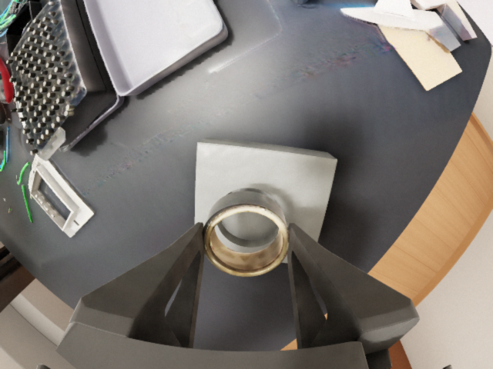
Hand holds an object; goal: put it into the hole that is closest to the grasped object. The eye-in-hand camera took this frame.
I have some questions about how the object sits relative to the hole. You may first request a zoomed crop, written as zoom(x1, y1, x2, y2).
zoom(160, 140, 350, 330)
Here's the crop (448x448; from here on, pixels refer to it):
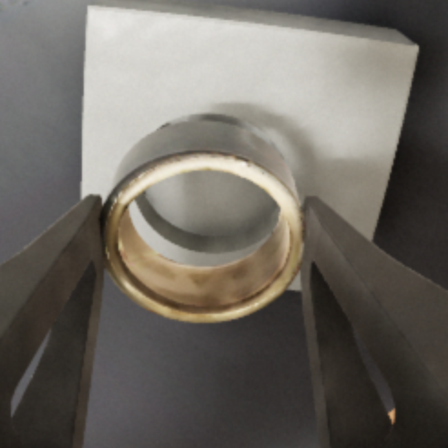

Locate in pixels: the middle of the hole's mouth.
(210, 187)

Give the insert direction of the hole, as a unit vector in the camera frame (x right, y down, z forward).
[0.08, -0.32, 0.94]

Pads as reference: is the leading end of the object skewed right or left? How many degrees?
0 deg

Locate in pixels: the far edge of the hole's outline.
(199, 253)

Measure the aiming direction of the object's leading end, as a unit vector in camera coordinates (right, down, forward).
[0.00, -0.33, 0.94]

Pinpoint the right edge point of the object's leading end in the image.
(295, 216)

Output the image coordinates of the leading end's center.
(203, 207)

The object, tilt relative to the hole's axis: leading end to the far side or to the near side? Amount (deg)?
0 deg

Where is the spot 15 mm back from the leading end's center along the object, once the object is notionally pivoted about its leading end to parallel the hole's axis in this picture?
(197, 240)

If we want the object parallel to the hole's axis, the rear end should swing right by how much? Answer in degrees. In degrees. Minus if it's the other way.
-5

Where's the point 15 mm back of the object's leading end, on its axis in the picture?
(203, 241)

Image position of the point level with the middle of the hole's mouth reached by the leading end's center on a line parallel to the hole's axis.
(211, 158)

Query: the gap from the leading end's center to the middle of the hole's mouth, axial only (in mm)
28.7 mm

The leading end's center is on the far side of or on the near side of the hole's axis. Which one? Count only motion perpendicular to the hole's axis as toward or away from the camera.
near side
